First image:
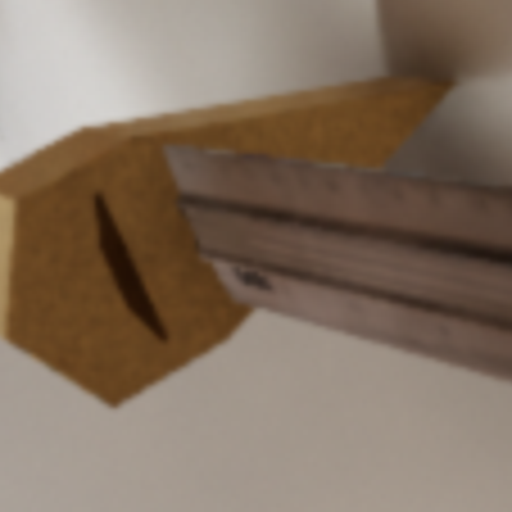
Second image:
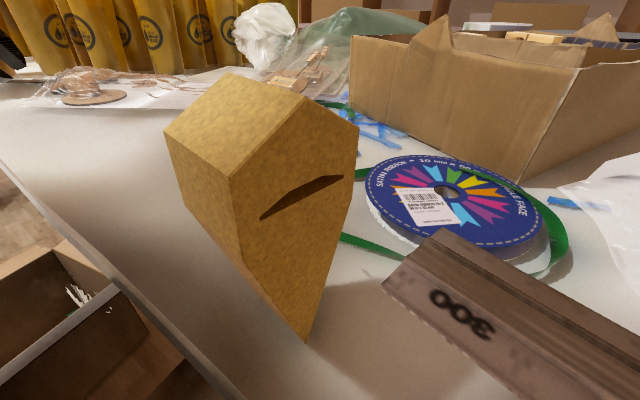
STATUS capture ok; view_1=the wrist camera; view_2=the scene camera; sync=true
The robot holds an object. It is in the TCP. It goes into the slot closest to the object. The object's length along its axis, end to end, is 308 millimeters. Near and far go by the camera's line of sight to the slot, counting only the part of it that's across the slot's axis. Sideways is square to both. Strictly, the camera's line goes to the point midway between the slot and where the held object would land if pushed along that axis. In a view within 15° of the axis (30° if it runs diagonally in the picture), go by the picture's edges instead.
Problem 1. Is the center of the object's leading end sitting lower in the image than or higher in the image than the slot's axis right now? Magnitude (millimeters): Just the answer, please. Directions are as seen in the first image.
12.4 mm higher

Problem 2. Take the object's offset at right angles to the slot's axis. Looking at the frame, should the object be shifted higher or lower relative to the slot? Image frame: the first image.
Lower

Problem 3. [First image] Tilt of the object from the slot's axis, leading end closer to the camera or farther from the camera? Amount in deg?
3° closer

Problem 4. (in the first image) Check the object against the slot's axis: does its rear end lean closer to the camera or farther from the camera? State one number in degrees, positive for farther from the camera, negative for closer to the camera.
+3
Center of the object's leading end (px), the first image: [194, 225]
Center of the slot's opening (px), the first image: [124, 272]
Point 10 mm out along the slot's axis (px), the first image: [140, 278]
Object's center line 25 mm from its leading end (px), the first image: [252, 238]
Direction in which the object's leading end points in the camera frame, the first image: [-0.44, 0.07, 0.89]
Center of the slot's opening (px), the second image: [306, 190]
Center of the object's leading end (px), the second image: [415, 250]
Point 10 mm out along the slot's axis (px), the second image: [331, 204]
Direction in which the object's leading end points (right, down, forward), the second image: [-0.70, -0.47, 0.55]
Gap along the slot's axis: 31.8 mm
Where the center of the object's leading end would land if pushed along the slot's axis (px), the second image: [328, 200]
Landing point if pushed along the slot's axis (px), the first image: [139, 209]

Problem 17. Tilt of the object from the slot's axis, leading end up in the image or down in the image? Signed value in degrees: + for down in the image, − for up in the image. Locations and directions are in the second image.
-3

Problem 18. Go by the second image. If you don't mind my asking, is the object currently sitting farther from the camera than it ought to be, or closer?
farther

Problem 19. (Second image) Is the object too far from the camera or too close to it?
Too far from the camera, by 12.5 mm.
